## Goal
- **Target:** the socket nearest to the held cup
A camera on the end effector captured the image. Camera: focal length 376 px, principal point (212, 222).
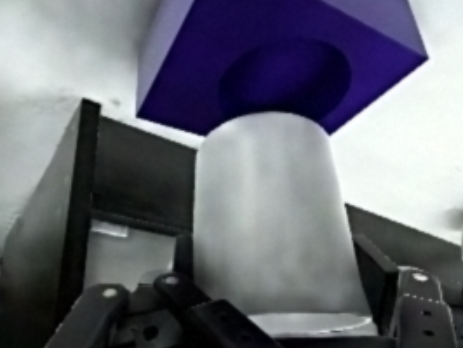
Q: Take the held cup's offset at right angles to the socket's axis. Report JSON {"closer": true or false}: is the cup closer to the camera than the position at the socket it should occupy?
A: {"closer": false}
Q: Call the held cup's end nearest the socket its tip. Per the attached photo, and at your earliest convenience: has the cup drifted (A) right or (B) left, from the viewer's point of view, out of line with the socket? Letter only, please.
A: B
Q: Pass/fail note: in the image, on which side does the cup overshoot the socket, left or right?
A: Left
